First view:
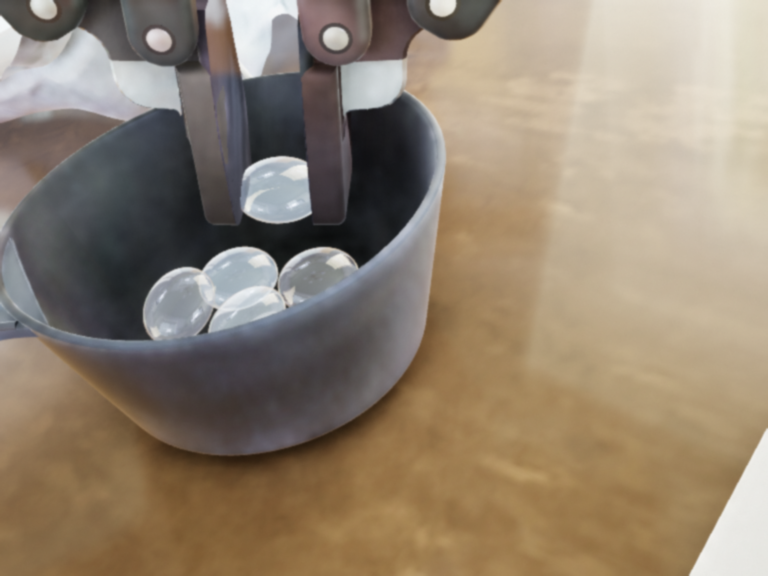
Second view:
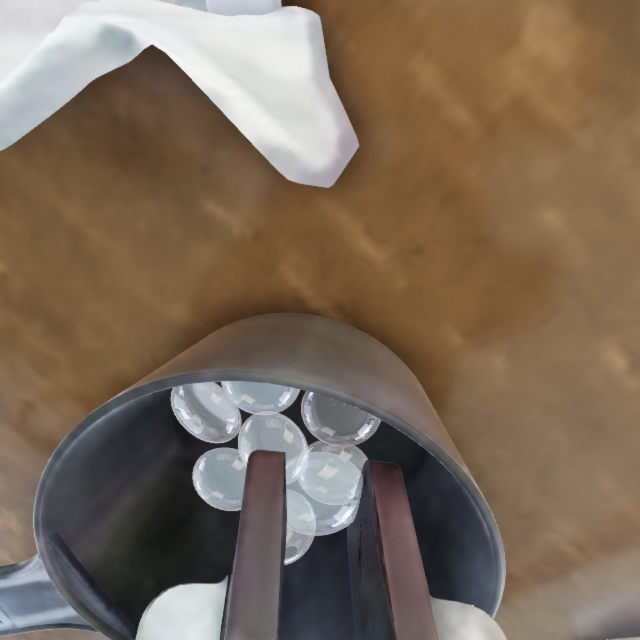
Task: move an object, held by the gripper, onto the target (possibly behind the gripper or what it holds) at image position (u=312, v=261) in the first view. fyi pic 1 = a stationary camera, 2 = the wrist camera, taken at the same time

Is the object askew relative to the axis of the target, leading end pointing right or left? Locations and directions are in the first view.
left
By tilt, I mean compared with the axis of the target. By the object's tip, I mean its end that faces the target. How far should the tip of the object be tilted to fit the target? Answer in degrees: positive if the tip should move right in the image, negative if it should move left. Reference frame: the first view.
+10°
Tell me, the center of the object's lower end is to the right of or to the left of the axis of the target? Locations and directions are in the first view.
left
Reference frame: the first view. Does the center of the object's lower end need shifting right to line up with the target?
yes
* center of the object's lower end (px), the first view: x=281, y=203
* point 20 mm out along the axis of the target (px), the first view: x=290, y=189
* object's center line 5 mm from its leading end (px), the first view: x=279, y=183
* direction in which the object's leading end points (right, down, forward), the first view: [0.02, 0.77, 0.64]
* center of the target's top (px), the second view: x=338, y=425
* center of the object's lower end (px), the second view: x=317, y=480
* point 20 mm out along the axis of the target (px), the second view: x=327, y=489
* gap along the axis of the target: 17.3 mm
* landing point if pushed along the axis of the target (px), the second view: x=327, y=426
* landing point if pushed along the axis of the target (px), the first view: x=301, y=265
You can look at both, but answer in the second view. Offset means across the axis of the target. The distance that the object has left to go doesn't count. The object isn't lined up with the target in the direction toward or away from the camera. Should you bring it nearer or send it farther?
Nearer
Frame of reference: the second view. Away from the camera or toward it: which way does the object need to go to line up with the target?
toward
